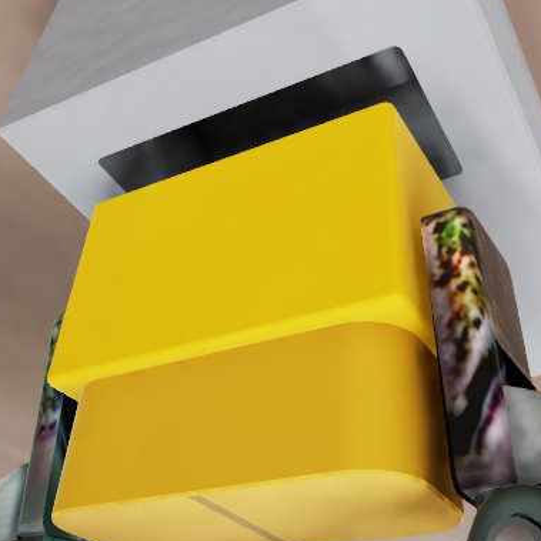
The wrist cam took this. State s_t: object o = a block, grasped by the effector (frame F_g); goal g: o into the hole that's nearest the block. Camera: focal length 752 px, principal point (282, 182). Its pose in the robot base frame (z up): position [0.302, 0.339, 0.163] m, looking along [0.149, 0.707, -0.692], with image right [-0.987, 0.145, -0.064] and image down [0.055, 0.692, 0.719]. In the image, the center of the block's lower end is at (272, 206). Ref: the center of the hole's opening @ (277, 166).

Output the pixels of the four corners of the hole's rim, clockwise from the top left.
(94, 160), (399, 43), (465, 173), (188, 256)

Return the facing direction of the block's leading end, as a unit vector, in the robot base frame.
[0.00, -0.07, -1.00]

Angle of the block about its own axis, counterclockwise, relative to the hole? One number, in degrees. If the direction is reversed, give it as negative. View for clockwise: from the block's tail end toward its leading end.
1

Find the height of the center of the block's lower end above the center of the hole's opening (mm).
10.0

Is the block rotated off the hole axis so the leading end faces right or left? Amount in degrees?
1° left

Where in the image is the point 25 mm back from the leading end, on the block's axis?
(263, 323)

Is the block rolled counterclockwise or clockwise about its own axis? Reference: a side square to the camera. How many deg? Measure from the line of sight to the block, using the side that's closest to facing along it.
33° counterclockwise

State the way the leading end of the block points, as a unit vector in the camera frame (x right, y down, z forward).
[0.05, -0.77, 0.64]

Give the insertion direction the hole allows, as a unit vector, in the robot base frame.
[0.00, 0.00, -1.00]

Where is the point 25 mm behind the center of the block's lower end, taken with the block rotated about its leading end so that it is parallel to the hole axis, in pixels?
(261, 317)

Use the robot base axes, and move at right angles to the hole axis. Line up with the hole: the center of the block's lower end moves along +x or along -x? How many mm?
0.4 mm -x

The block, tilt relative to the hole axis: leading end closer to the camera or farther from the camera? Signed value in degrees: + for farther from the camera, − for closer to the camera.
-4

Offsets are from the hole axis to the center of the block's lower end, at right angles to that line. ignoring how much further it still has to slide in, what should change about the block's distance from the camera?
make it closer

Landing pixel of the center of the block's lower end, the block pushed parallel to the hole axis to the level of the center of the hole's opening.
(276, 169)

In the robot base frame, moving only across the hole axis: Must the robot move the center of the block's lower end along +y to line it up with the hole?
No
